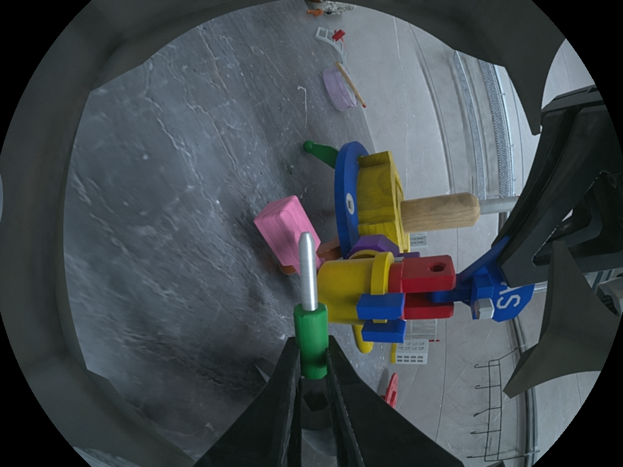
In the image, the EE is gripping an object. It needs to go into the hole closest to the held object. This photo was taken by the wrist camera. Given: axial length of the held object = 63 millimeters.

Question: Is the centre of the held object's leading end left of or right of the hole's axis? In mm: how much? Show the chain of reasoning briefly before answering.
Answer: Leading end at (313, 371), hole at (316, 399)
Gap along the axis ≈ 27.8 mm
Pushed straight in, it lands at (327, 400)
Its miss has a component of 9.8 px right
Scale that way ≈ 1.86 px/mm
Offset = 9.8 / 1.86 = 5.3 mm
Final answer: Right, 5.3 mm
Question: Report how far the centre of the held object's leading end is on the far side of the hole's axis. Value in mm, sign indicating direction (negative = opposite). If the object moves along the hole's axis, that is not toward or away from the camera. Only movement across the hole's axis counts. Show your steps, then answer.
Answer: Leading end at (313, 371), hole at (316, 399)
Gap along the axis ≈ 27.8 mm
Pushed straight in, it lands at (327, 400)
Its miss has a component of 5.0 px closer to the camera
Scale that way ≈ 1.44 px/mm
Offset = 5.0 / 1.44 = 3.5 mm
Final answer: -3.5
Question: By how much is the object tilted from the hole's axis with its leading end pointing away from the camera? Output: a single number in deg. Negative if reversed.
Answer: -4
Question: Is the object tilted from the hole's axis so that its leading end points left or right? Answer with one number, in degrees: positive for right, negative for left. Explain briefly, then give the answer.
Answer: Leading end at (313, 371)
50 mm back along its center line: (307, 267)
If it were straight, that would be at (276, 278)
The difference has a component of 34.8 px right
At about 2.82 px/mm, that's 34.8 / 2.82 = 12.3 mm
Its rear end leans asin(12.3 / 50) = 14° that way, so its leading end points left
Final answer: -14
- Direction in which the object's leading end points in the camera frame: [0.05, 0.99, 0.13]
